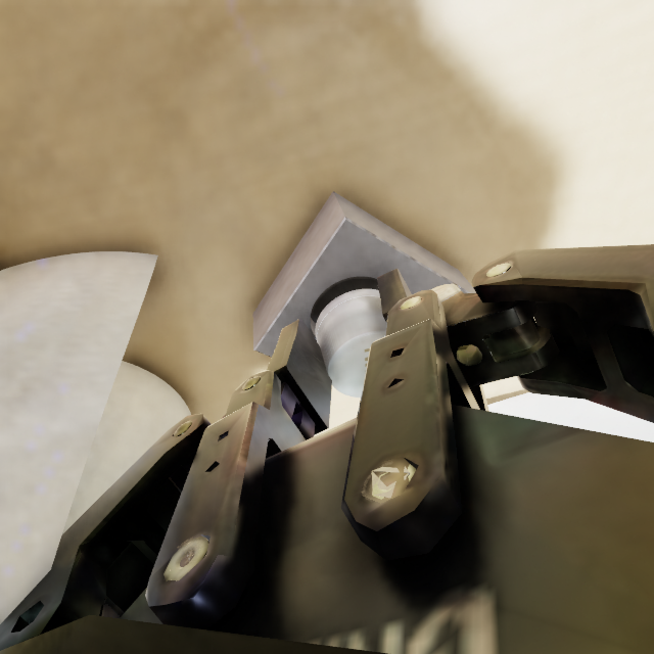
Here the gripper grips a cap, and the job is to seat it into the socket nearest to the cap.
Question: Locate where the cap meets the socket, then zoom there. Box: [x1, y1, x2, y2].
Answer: [250, 230, 410, 390]
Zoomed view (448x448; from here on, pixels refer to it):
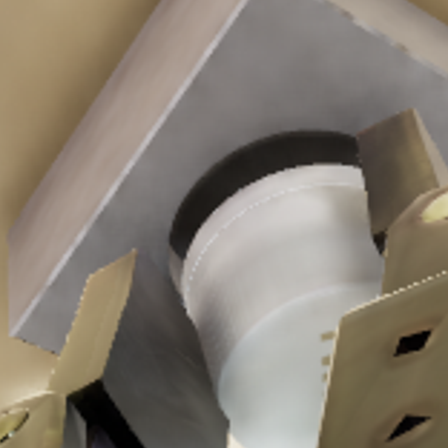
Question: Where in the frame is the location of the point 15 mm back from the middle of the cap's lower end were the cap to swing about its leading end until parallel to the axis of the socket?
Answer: (330, 339)
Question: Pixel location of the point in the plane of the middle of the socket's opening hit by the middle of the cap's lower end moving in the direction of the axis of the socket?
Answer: (296, 245)
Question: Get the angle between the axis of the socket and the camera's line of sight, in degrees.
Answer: 36 degrees
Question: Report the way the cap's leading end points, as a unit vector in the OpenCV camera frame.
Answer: [-0.15, -0.61, 0.78]
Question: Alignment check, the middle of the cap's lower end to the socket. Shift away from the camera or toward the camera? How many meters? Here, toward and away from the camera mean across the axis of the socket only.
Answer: toward, 0.0011 m
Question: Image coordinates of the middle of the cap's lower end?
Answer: (304, 268)
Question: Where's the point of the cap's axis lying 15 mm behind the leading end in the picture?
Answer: (331, 344)
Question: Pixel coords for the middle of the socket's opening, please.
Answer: (292, 240)
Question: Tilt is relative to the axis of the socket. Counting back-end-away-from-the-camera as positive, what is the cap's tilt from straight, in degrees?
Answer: 3 degrees
